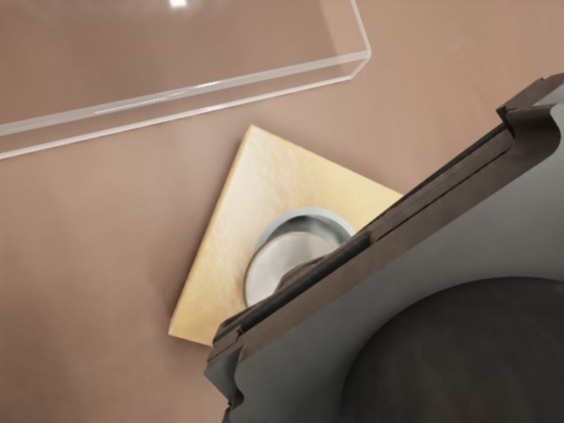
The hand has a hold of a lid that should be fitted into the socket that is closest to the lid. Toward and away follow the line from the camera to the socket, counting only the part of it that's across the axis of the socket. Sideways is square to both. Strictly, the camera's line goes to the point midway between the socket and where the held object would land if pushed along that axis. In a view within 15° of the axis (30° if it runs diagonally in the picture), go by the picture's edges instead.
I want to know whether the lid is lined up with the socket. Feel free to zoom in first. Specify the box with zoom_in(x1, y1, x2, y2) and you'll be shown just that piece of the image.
zoom_in(190, 150, 420, 380)
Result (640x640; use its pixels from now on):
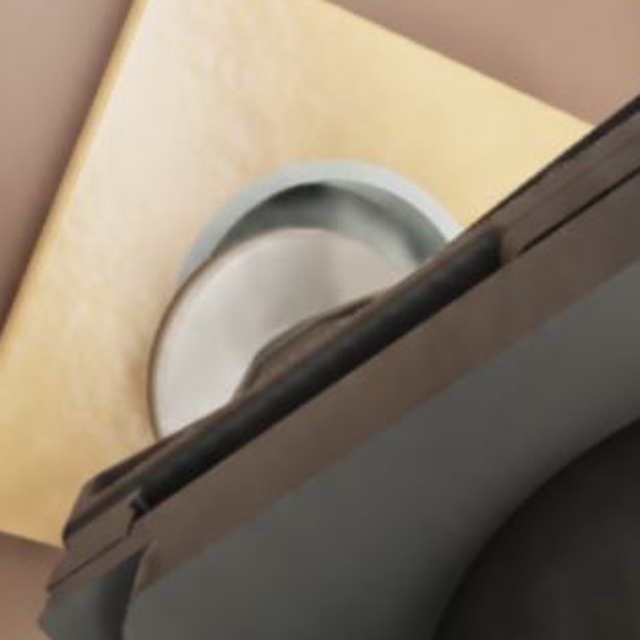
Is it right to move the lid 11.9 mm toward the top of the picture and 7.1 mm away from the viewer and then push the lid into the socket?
Yes. It's already straight, so go ahead.
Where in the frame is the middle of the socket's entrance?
[338, 331]
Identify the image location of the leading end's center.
[297, 378]
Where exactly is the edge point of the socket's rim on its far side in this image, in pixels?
[466, 379]
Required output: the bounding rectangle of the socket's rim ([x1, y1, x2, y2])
[189, 180, 473, 488]
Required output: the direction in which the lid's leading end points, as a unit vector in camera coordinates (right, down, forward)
[-0.28, 0.05, 0.96]
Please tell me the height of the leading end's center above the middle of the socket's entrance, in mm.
4.4 mm
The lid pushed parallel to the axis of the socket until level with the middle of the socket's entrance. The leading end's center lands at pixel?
[290, 375]
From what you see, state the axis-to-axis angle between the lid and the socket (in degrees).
1°
